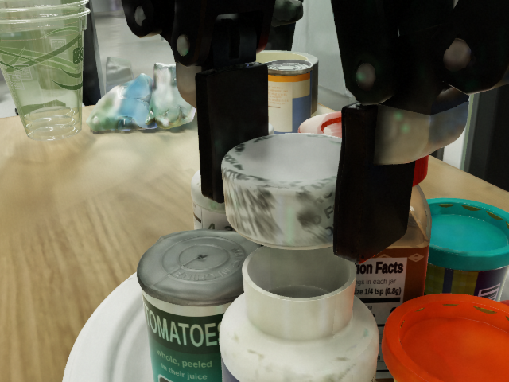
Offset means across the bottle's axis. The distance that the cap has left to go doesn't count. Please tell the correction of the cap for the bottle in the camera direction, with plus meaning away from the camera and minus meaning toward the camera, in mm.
-2.8 mm
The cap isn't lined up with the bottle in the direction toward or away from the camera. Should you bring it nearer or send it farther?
Nearer
